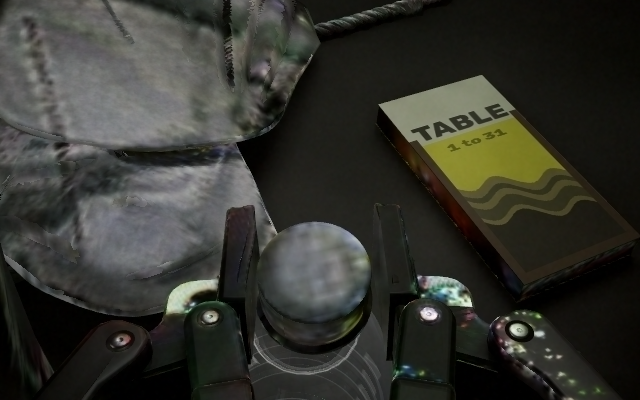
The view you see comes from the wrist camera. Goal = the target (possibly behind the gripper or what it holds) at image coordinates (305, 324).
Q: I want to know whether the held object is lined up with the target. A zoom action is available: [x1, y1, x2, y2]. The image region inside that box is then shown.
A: [170, 150, 420, 400]
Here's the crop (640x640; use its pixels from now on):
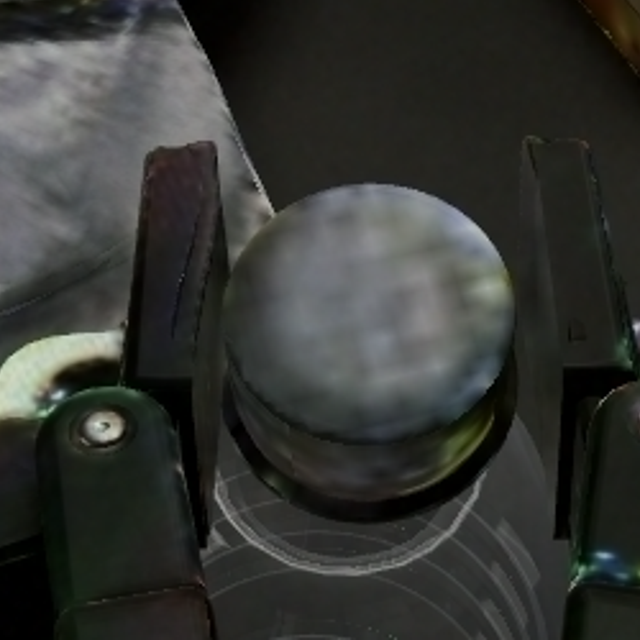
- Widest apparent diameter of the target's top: 315 px
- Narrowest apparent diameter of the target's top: 270 px
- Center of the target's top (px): (346, 446)
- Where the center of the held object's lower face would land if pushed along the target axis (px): (360, 473)
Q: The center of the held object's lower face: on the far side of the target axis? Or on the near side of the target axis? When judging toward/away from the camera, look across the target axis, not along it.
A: Near side
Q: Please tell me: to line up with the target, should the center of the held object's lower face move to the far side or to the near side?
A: Far side
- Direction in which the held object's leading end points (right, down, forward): [0.00, 0.54, 0.84]
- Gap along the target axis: 18 mm
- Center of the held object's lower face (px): (368, 384)
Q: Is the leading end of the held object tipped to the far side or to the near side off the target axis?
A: Far side
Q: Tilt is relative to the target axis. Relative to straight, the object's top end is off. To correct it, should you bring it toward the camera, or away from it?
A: away
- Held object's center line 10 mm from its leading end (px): (367, 342)
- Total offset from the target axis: 4 mm
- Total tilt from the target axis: 10 degrees
